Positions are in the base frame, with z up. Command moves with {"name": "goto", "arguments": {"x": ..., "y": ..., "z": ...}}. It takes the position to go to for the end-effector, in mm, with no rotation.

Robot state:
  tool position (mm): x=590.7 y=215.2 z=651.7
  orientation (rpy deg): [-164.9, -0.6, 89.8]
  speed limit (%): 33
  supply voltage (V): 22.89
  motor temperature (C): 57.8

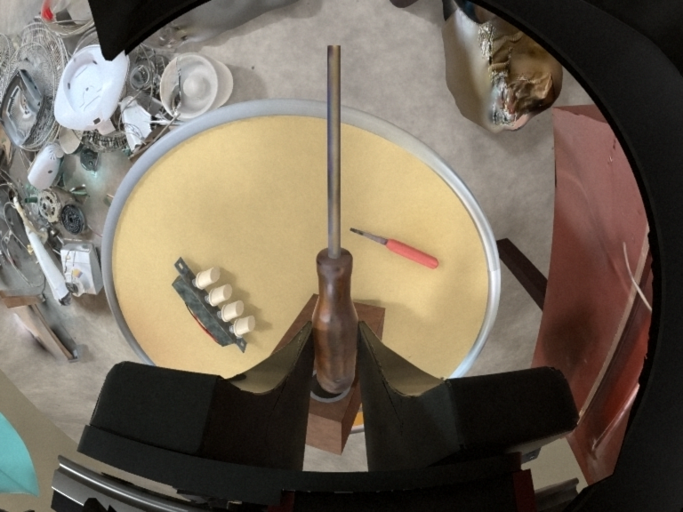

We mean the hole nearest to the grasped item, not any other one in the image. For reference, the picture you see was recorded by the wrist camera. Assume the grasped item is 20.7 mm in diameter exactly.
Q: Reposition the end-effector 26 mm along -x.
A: {"name": "goto", "arguments": {"x": 564.7, "y": 215.2, "z": 651.7}}

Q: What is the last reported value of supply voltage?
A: 22.89 V
